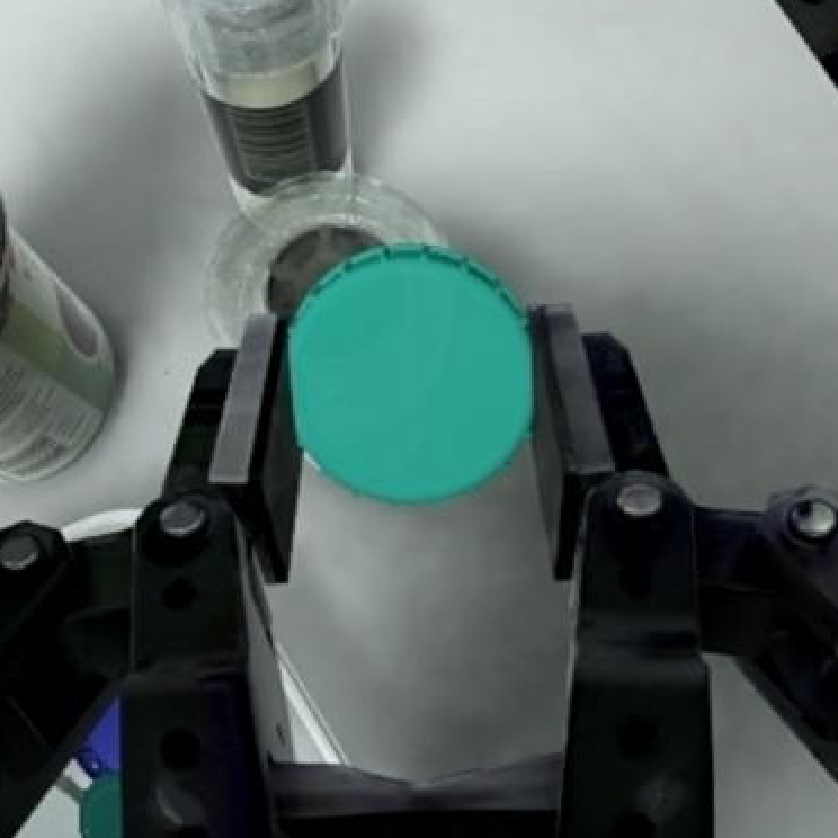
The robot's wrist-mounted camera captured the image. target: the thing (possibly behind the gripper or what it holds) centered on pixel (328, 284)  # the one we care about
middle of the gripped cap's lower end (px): (411, 369)
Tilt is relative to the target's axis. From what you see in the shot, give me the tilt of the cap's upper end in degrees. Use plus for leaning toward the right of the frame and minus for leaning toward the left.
-5.0°
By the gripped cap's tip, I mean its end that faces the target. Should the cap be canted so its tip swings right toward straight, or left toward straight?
Left
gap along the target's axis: 12.7 mm
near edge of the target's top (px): (340, 412)
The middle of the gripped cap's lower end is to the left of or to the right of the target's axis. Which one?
right
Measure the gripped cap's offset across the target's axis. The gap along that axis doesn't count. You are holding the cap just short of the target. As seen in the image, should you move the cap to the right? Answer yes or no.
No
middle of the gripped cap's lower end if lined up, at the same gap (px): (323, 259)
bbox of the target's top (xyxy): [202, 170, 459, 411]
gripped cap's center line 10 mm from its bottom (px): (409, 385)
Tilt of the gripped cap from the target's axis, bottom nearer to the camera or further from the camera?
further
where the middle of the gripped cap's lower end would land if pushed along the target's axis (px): (409, 387)
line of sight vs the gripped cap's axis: 13.7 deg
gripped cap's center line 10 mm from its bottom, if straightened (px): (412, 353)
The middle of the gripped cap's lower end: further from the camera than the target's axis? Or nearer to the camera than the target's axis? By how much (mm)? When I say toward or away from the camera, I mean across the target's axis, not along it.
20.4 mm nearer
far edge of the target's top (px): (320, 169)
